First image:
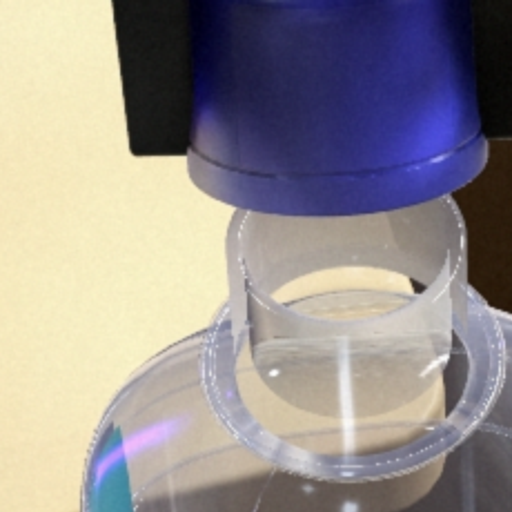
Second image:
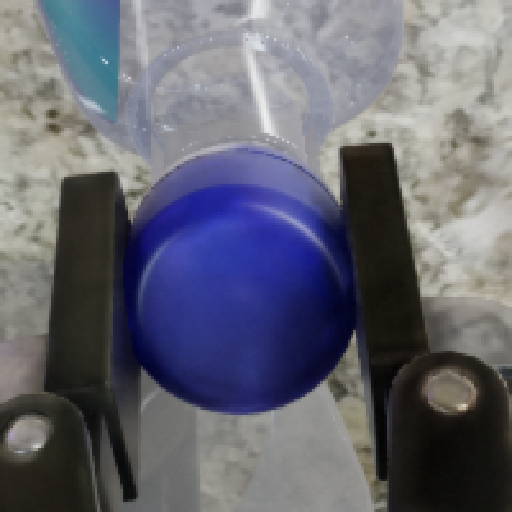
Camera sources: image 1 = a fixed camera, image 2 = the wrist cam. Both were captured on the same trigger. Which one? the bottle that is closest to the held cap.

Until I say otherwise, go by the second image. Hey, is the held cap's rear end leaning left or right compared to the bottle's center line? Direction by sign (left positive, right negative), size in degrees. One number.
2

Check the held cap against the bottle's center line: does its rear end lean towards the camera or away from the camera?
Towards

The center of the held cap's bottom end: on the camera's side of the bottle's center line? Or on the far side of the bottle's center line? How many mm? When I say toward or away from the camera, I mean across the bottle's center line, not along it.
0.5 mm to the camera's side

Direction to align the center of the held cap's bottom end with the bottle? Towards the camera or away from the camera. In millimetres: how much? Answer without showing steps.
0.5 mm away
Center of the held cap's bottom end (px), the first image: [337, 163]
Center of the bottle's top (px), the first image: [345, 241]
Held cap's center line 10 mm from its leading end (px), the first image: [332, 71]
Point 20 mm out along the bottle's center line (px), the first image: [339, 109]
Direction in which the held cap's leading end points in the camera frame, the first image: [0.07, 0.91, 0.40]
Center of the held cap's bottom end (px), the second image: [239, 250]
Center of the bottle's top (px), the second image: [237, 197]
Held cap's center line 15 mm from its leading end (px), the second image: [238, 286]
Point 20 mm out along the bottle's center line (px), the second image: [246, 297]
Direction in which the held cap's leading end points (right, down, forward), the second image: [0.05, -0.20, 0.98]
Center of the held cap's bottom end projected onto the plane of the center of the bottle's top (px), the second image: [234, 195]
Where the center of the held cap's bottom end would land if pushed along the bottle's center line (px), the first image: [341, 237]

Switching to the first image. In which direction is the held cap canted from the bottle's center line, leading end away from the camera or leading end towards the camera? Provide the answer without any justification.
Towards

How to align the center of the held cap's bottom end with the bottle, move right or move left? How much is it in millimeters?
0.4 mm right
